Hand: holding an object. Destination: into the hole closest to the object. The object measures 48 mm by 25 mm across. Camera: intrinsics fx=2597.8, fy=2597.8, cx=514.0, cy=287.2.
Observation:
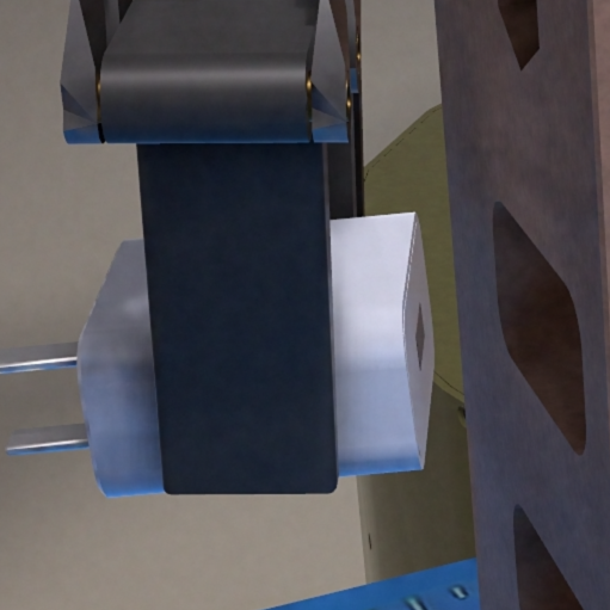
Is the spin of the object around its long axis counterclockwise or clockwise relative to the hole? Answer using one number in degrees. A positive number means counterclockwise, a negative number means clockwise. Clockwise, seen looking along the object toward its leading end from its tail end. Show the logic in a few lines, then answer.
Across its leading end, its midline runs from (410, 256) to (430, 414)
Matched to the hole, that would run from (410, 256) to (430, 413)
So it's rolled about 1° counterclockwise
Answer: 1
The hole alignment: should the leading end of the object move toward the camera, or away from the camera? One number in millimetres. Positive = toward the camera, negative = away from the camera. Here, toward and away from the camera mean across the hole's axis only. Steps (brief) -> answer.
Leading end at (420, 336), hole at (537, 323)
Gap along the axis ≈ 16.8 mm
Pushed straight in, it lands at (532, 318)
Its miss has a component of 3.6 px away from the camera
Scale that way ≈ 1.51 px/mm
Offset = 3.6 / 1.51 = 2.4 mm
Answer: 2.4
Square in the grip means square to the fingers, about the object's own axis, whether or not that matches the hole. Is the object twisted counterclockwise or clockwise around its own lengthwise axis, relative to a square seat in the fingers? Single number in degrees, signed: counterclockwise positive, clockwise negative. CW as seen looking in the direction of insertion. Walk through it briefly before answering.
Across its leading end, its midline runs from (410, 256) to (430, 414)
Square in the fingers, that would run from (410, 255) to (430, 414)
So it's rolled about 1° clockwise
Answer: -1
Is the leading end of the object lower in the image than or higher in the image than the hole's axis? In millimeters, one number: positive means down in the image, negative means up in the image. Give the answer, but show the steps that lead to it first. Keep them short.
Leading end at (420, 336), hole at (537, 323)
Gap along the axis ≈ 16.8 mm
Pushed straight in, it lands at (532, 318)
Its miss has a component of 6.1 px up in the image
Scale that way ≈ 6.86 px/mm
Offset = 6.1 / 6.86 = 0.9 mm
Answer: -0.9
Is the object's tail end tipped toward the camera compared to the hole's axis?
No
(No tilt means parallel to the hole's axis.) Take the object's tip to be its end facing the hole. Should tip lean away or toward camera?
away
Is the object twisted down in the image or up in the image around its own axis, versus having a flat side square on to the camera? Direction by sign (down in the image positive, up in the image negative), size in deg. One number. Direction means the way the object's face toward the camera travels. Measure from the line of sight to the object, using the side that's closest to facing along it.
23
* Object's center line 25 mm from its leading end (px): (249, 351)
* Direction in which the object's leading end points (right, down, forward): [0.99, -0.09, -0.05]
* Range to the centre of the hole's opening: 37.8 cm
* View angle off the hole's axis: 77°
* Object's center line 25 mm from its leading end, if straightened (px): (250, 363)
